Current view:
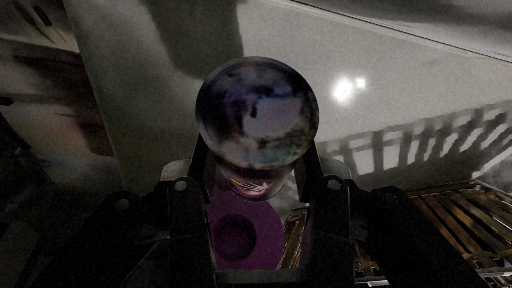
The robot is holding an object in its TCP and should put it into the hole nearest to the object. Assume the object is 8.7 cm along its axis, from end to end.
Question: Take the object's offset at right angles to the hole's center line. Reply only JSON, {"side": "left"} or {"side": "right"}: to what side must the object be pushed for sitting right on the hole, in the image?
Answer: {"side": "left"}
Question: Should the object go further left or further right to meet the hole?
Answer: left
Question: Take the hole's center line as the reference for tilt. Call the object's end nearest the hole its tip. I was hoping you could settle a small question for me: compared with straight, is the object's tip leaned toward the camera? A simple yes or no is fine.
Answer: No
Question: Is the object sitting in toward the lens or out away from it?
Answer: out
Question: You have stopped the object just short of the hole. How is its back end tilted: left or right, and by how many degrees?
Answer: Left, 2°
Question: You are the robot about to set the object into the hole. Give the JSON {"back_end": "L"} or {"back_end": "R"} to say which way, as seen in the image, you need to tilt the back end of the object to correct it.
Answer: {"back_end": "R"}
